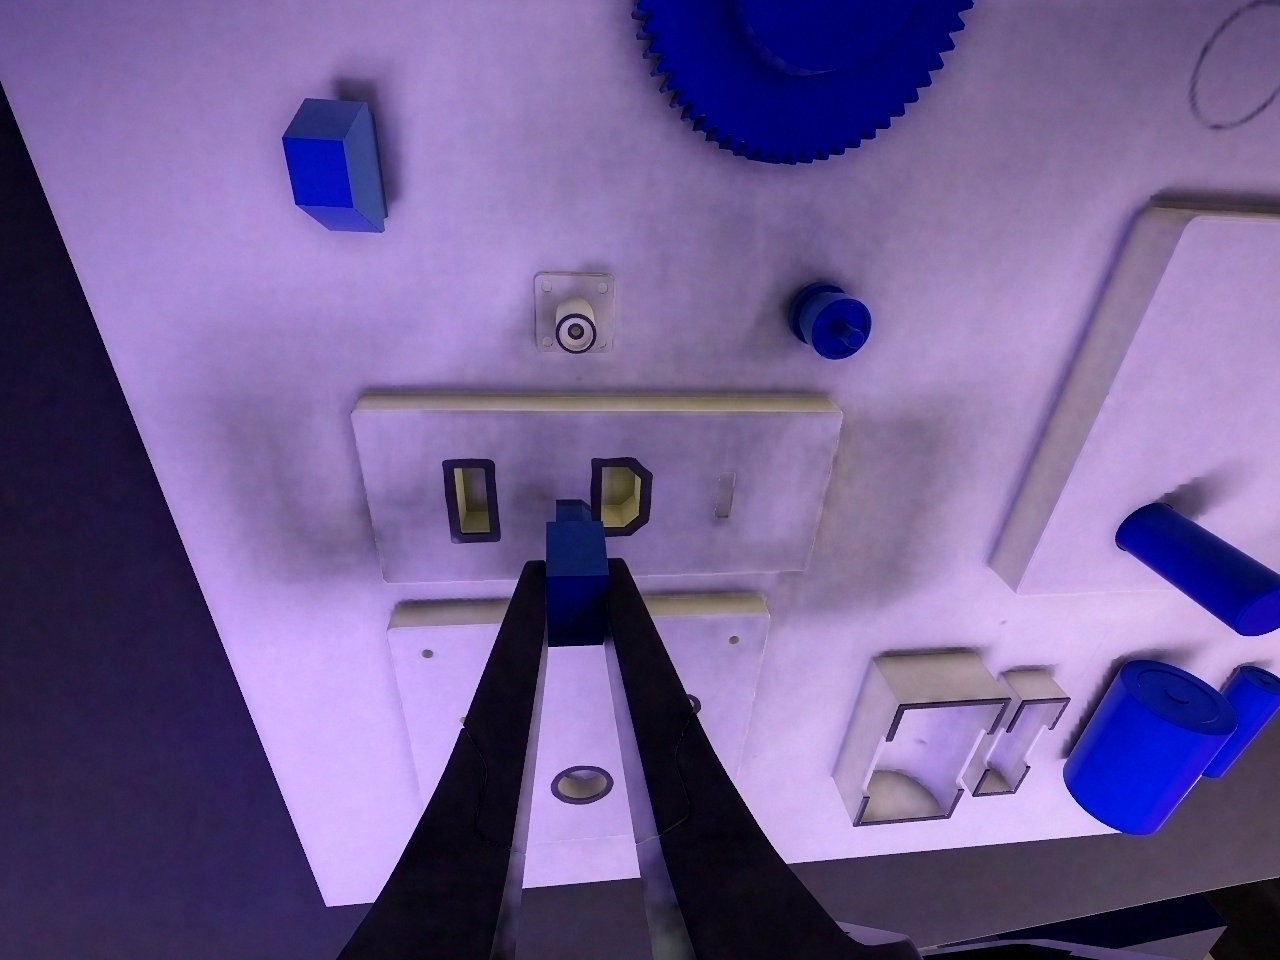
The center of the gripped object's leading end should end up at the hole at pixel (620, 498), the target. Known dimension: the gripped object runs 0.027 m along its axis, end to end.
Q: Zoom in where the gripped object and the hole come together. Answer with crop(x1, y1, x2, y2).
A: crop(450, 420, 710, 680)
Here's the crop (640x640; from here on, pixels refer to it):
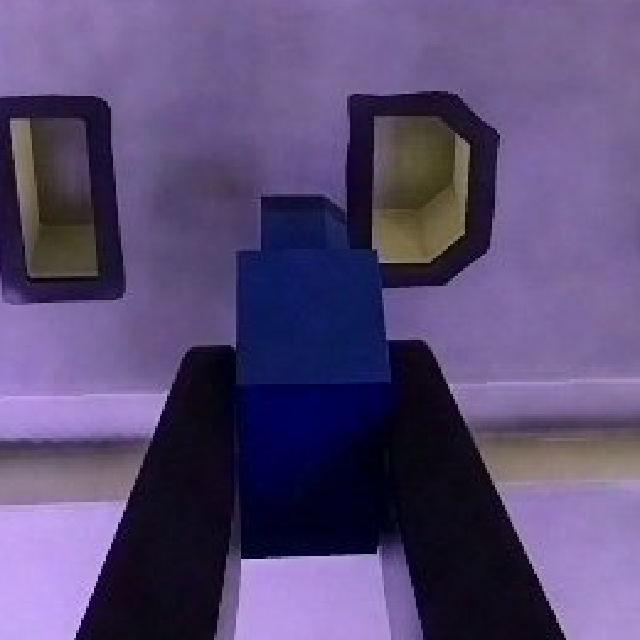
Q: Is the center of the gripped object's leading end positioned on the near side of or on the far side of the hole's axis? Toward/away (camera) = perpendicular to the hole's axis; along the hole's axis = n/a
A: Near side
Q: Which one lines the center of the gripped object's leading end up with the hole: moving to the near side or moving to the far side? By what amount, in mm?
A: Far side, 0.9 mm
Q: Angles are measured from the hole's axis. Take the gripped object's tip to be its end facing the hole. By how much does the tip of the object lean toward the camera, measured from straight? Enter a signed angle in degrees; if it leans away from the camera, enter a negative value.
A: 6°
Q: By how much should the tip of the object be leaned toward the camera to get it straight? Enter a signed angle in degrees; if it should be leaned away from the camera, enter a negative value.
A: -6°
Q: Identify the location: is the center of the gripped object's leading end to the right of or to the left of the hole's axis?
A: Left
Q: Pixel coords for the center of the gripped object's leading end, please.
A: (301, 262)
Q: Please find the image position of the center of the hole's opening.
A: (420, 194)
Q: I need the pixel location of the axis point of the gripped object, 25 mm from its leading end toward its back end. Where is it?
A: (310, 459)
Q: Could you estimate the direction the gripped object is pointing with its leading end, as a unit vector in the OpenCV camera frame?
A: [-0.12, -0.59, 0.80]
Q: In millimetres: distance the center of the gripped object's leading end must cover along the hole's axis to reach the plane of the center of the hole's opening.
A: 11.7 mm
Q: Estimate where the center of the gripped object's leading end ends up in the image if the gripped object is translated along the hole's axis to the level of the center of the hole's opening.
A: (299, 199)
